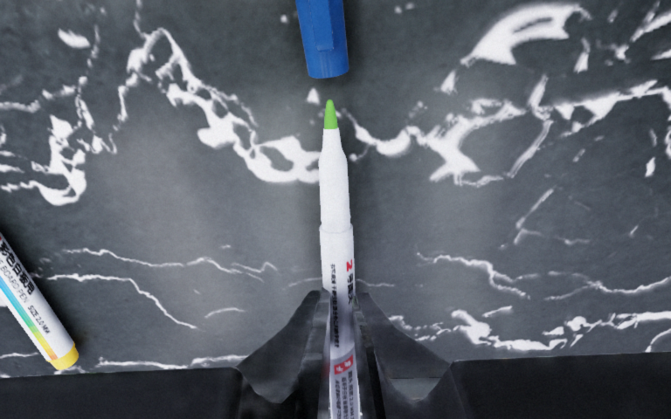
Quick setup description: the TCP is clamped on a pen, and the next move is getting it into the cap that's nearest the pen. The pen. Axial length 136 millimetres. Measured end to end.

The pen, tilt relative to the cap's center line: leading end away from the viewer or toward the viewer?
Away
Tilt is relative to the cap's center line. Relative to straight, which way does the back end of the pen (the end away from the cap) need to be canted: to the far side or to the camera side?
Far side
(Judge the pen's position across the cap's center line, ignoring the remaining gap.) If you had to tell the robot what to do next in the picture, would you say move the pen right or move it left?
I'd say move it right.
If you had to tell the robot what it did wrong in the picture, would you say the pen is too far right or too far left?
I'd say it's too far left.
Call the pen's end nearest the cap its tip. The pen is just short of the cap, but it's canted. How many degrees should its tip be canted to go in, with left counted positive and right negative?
+5.1°
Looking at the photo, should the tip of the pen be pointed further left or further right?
It should be pointed further left.
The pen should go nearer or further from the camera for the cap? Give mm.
Further, 3.5 mm.
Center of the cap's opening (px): (328, 71)
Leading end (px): (329, 99)
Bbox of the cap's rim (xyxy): [311, 66, 346, 77]
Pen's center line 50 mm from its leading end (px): (338, 264)
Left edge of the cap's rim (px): (311, 74)
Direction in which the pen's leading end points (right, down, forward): [-0.05, -0.92, -0.38]
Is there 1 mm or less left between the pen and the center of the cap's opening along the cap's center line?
No
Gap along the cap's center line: 0.62 cm
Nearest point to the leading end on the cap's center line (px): (331, 94)
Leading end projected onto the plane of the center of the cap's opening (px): (326, 76)
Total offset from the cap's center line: 0.36 cm
